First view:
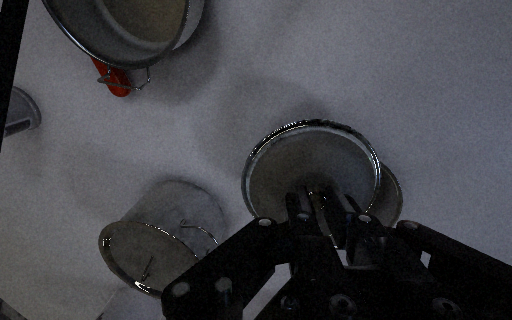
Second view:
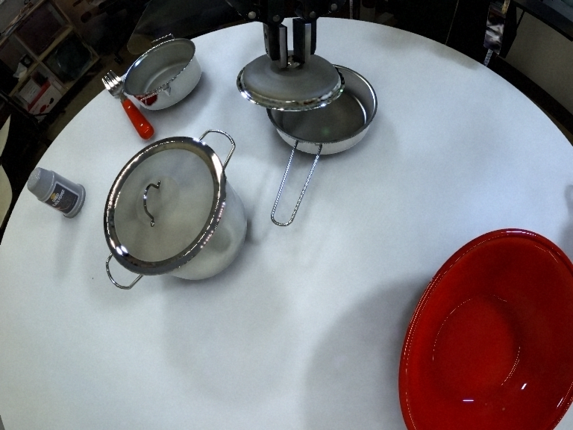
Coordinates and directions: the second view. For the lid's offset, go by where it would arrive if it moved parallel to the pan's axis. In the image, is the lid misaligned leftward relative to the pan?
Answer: Yes

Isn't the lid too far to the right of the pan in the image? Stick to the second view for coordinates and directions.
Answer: No

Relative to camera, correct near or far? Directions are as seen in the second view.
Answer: Near

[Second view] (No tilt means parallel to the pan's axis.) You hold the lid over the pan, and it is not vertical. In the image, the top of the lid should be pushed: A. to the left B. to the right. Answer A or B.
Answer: A

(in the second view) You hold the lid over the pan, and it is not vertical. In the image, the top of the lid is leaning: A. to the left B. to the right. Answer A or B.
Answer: B

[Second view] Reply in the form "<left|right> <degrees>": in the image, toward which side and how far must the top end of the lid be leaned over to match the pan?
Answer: left 9

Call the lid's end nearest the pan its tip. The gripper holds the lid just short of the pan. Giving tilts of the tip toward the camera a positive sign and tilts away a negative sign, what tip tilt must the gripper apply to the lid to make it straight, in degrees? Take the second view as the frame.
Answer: -9°

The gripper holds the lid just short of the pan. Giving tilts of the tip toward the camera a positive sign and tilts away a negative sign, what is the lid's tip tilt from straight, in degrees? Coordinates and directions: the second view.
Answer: +9°
